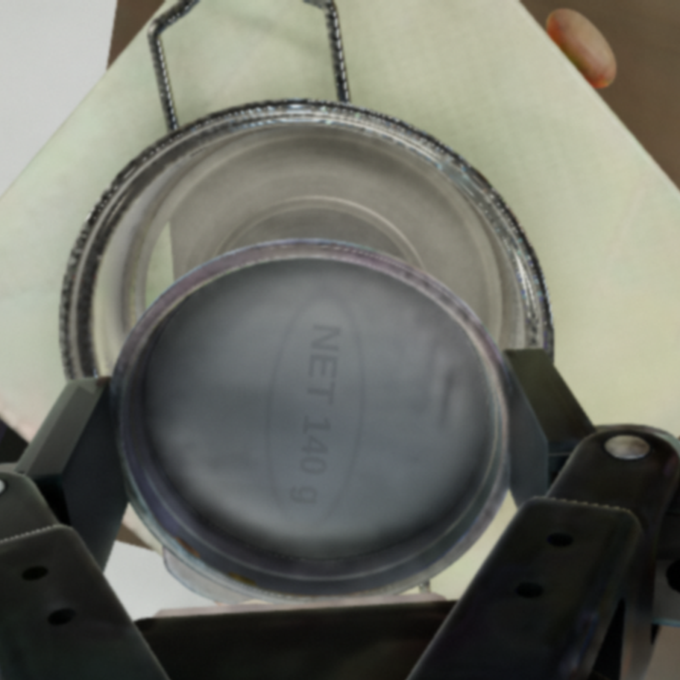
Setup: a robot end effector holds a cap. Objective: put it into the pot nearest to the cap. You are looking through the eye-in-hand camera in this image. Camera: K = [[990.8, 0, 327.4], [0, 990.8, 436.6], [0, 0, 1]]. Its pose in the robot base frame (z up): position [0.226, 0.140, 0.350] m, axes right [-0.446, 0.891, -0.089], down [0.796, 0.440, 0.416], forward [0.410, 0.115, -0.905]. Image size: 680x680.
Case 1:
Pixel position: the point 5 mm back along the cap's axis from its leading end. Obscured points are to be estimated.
[312, 432]
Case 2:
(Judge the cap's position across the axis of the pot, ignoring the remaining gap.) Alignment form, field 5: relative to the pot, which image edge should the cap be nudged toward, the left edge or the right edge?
Left edge
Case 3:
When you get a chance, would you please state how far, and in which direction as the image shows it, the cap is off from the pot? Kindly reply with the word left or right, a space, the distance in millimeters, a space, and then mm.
right 5 mm
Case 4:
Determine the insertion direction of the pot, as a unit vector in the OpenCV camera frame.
[0.09, -0.42, 0.90]
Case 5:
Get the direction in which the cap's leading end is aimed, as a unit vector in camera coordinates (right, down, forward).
[0.06, -0.47, 0.88]
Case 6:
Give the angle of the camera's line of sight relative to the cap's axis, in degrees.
27°
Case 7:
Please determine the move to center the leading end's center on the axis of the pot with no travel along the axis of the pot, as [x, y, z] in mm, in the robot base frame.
[4.5, -4.6, 0.0]
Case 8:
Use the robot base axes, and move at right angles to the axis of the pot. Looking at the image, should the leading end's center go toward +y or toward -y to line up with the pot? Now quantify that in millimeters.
-y, 5 mm
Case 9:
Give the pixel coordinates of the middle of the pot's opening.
[301, 358]
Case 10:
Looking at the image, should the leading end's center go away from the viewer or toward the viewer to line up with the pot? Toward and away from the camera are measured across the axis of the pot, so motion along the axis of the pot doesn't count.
Away
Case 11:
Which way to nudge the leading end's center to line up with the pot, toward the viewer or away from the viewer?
Away
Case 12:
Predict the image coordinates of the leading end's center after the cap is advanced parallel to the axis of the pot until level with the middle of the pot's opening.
[331, 350]
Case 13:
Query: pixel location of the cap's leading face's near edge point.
[363, 256]
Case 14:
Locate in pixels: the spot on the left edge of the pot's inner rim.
[68, 290]
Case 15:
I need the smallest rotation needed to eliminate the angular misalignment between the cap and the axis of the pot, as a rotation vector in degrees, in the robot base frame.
[3, -2, 0]
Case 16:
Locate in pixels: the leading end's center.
[314, 418]
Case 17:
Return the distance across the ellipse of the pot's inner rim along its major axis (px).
480 px
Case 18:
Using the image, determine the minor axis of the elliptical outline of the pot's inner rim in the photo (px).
449 px
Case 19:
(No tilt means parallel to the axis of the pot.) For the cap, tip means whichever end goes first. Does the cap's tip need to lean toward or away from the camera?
It needs to lean away from the camera.
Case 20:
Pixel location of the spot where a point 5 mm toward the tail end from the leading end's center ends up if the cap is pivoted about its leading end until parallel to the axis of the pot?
[311, 430]
